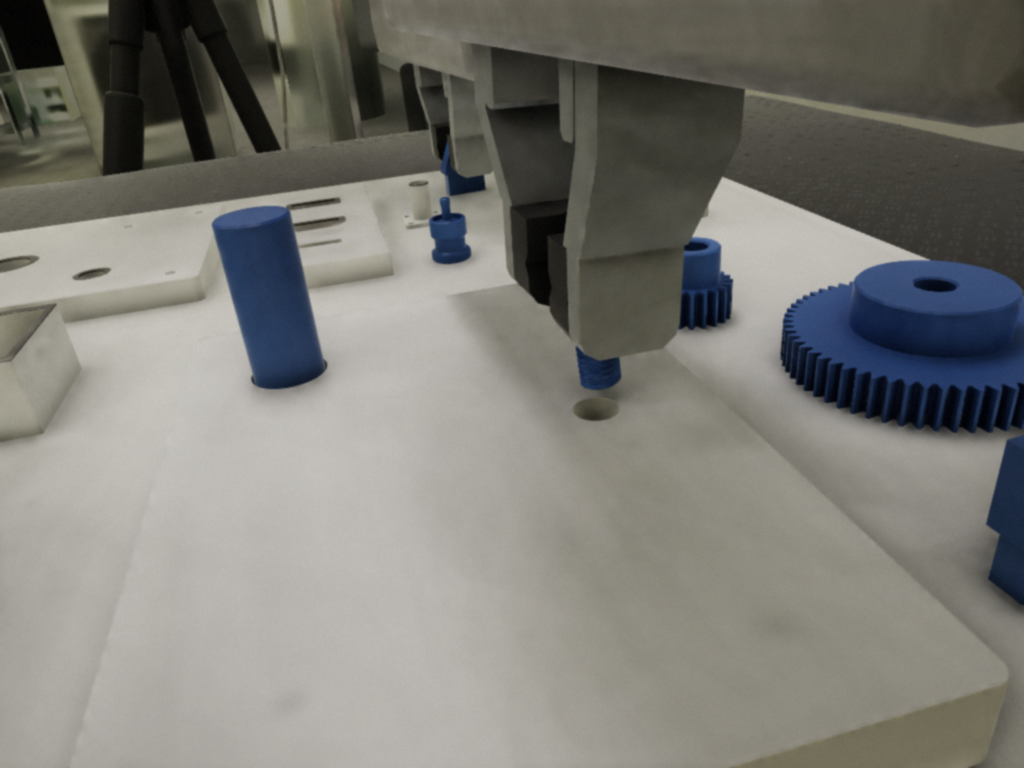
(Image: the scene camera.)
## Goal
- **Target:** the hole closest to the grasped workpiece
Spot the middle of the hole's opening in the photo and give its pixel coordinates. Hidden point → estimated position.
(596, 408)
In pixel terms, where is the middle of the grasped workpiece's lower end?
(600, 379)
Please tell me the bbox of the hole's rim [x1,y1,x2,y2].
[573, 397, 619, 420]
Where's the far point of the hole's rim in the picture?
(596, 397)
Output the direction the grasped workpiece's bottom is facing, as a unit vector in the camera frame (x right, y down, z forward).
[0.16, 0.85, 0.49]
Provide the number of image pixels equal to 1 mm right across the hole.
5.2
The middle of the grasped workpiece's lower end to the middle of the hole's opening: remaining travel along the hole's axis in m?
0.0036 m
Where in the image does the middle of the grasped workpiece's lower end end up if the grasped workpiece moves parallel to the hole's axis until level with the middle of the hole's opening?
(601, 395)
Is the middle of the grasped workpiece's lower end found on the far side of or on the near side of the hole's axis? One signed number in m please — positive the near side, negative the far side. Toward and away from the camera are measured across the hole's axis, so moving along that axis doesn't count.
-0.0050
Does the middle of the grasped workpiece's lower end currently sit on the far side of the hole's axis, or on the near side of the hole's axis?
Far side
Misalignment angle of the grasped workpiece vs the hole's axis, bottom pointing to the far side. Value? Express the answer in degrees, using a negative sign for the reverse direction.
3
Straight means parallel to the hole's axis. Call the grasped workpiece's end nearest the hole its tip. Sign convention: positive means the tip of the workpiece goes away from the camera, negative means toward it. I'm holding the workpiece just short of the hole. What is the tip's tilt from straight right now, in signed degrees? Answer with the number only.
3
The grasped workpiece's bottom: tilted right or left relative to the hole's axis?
Right
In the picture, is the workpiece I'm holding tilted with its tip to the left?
No
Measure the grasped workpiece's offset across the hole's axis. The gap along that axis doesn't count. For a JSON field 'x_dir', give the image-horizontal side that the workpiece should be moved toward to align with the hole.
left
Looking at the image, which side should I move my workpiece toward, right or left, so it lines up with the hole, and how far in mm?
Left, 1.1 mm
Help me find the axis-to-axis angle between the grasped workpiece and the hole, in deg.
5 degrees
